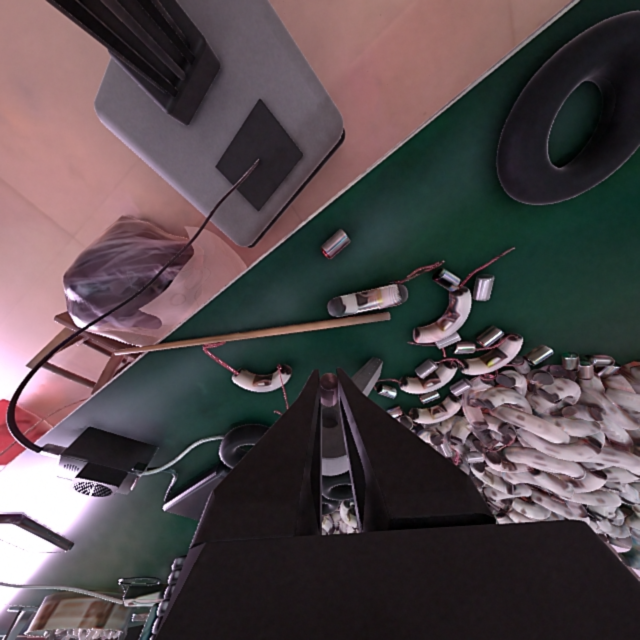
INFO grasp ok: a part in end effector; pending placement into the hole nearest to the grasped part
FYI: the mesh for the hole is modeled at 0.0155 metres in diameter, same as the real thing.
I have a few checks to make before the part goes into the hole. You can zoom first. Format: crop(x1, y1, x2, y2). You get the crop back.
crop(280, 360, 390, 470)
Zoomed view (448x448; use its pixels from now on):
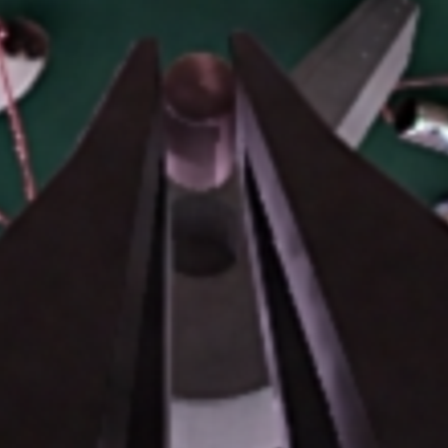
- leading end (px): (198, 155)
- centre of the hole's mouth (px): (198, 234)
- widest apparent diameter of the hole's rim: 91 px
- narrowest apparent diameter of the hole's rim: 83 px
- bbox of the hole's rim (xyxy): [153, 194, 244, 277]
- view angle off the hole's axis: 34°
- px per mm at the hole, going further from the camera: 5.4
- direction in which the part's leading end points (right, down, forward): [0.00, 0.77, 0.64]
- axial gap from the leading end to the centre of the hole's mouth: 2.62 cm
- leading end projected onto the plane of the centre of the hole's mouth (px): (194, 262)
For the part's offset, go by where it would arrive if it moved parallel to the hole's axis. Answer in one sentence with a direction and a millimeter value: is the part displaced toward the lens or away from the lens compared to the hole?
It is displaced 5.1 mm toward the lens.
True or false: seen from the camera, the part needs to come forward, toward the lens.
False
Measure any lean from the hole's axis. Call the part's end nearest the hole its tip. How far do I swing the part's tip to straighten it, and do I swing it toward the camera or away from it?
10°, toward the camera
